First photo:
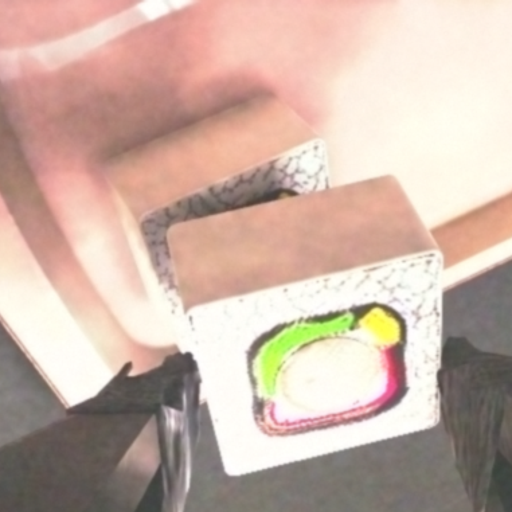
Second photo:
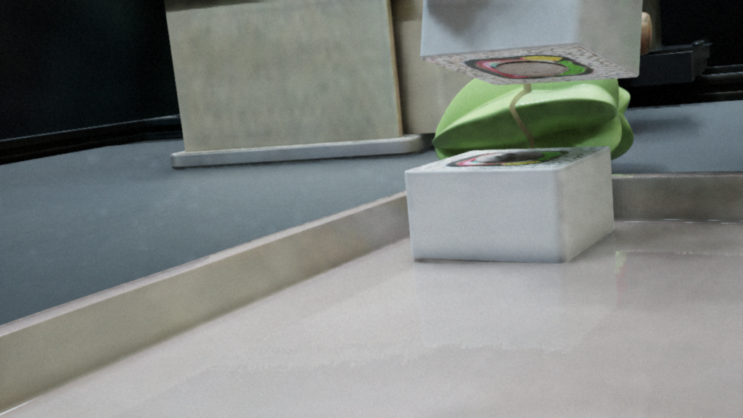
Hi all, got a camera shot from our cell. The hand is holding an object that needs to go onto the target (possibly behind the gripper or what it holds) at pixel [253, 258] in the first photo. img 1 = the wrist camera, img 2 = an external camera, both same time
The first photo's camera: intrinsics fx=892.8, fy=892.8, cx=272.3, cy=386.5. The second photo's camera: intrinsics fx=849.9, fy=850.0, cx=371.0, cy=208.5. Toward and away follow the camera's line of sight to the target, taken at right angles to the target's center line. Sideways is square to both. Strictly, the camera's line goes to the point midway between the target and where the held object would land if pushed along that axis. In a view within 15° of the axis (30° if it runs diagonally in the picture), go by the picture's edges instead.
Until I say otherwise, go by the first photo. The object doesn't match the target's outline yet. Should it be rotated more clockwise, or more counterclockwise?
It should be rotated more counterclockwise.
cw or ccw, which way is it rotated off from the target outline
cw
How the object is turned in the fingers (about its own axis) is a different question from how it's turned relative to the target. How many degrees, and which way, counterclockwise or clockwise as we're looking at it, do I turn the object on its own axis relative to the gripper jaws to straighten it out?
6 degrees clockwise
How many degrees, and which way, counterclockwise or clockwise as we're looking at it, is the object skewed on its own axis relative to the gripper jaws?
6 degrees counterclockwise
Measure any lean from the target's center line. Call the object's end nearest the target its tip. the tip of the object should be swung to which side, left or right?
left
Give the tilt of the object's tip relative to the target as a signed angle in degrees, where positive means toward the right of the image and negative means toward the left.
+12°
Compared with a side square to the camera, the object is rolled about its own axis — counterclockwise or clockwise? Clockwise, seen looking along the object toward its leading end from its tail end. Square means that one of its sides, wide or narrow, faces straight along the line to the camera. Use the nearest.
Clockwise
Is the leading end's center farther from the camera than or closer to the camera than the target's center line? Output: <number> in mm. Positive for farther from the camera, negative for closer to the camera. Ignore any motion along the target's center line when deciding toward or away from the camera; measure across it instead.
-6
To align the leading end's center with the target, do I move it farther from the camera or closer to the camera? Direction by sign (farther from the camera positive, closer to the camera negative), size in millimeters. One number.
6
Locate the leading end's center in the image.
(293, 289)
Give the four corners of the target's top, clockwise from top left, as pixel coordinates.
(135, 218), (327, 135), (349, 291), (188, 367)
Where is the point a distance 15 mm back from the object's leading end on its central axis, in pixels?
(316, 348)
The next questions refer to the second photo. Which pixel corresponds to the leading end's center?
(531, 70)
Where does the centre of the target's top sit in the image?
(509, 156)
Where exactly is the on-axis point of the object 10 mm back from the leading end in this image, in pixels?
(533, 26)
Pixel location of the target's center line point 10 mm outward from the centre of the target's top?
(506, 112)
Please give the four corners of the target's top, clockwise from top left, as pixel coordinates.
(400, 169), (470, 148), (613, 143), (559, 165)
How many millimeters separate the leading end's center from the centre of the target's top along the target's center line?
19 mm
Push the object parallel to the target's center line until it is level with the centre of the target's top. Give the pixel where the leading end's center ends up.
(536, 155)
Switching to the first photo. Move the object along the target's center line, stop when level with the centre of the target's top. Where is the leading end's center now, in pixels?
(246, 231)
